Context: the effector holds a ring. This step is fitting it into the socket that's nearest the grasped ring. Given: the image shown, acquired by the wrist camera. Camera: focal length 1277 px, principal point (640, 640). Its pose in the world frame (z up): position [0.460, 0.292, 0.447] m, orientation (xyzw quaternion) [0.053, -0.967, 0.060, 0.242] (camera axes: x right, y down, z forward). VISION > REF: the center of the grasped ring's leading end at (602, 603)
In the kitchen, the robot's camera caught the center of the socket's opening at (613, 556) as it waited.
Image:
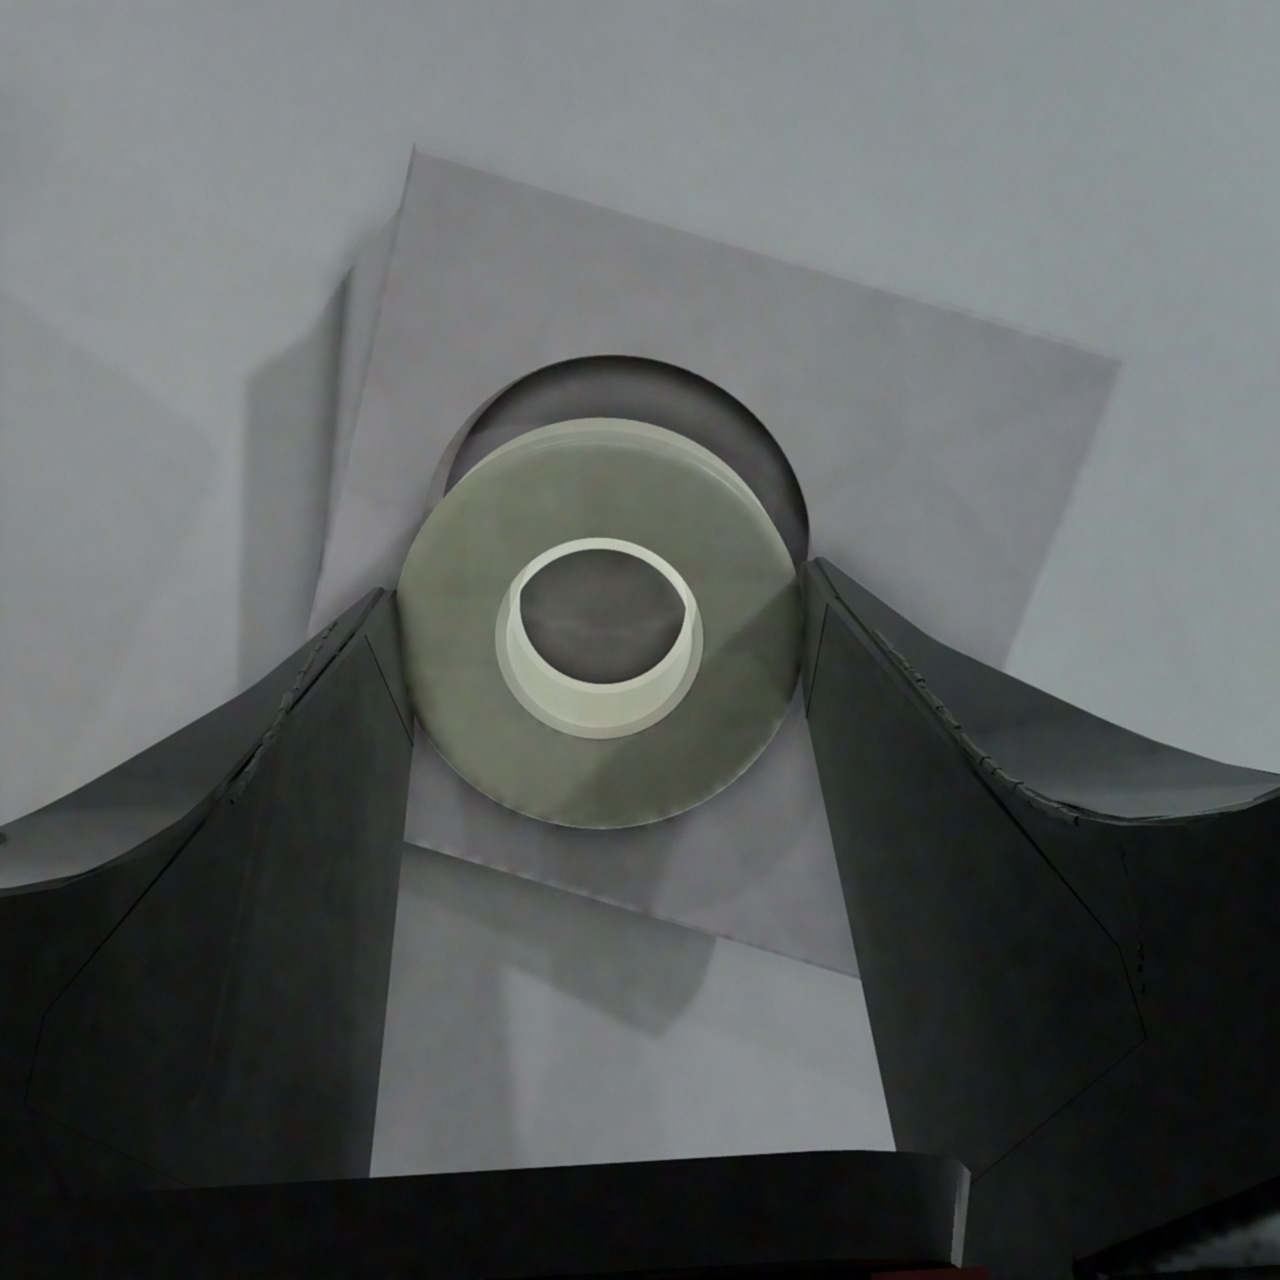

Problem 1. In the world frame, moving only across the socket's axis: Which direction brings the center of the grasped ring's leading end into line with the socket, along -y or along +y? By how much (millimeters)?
-y, 5 mm
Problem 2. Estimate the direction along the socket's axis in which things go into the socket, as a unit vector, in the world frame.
[-0.49, -0.41, -0.77]
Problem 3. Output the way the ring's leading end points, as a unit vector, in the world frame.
[-0.41, -0.39, -0.82]
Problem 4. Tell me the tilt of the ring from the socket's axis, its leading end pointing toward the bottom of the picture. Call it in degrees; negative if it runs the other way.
1
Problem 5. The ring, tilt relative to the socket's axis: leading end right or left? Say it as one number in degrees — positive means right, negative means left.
-6
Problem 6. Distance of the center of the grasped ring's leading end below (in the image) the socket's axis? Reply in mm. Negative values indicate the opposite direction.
6
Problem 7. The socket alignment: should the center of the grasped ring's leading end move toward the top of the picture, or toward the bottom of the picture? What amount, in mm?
Up, 6 mm
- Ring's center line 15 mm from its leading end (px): (599, 634)
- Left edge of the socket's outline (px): (420, 552)
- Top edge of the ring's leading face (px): (601, 416)
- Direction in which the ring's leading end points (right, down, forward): [0.00, -0.26, 0.97]
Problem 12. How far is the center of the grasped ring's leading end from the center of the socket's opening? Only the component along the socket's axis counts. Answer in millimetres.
Unclear from nearly end-on: probably 0 to 7 mm. A look from the side would settle it.
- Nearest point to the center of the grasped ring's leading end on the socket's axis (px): (610, 561)
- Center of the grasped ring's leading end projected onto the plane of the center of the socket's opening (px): (605, 597)
